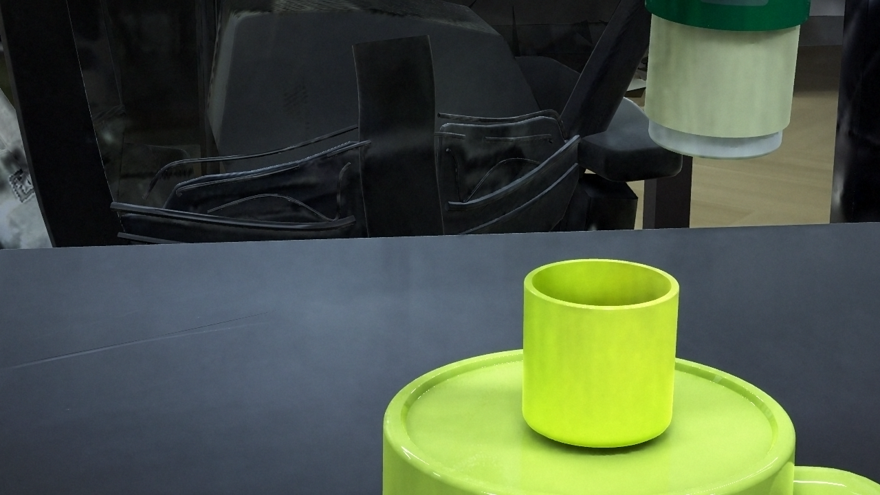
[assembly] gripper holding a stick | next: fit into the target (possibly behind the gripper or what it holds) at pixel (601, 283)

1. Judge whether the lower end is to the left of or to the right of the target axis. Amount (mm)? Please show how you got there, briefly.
Lower end at (714, 139), target at (601, 283)
Gap along the axis ≈ 32.2 mm
Pushed straight in, it lands at (705, 301)
Its miss has a component of 105.2 px to the right
Scale that way ≈ 5.14 px/mm
Offset = 105.2 / 5.14 = 20.5 mm
Final answer: Right, 20.5 mm
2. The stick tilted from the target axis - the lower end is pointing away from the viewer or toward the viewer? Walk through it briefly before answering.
If it were straight, the stick would be seen about 76° from end-on
It's seen about 72° from end-on
Its rear end leans 76 - 72 = 4° toward the viewer, so its lower end points away from the viewer
Final answer: Away
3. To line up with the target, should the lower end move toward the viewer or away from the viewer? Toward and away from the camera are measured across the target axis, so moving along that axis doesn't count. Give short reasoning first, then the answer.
Lower end at (714, 139), target at (601, 283)
Gap along the axis ≈ 32.2 mm
Pushed straight in, it lands at (705, 301)
Its miss has a component of 13.8 px toward the viewer
Scale that way ≈ 1.64 px/mm
Offset = 13.8 / 1.64 = 8.4 mm
Final answer: Away
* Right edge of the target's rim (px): (671, 286)
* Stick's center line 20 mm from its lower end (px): (724, 36)
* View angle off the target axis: 72°
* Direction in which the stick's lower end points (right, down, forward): [-0.03, 0.93, 0.37]
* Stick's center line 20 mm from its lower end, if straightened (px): (719, 34)
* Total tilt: 5°
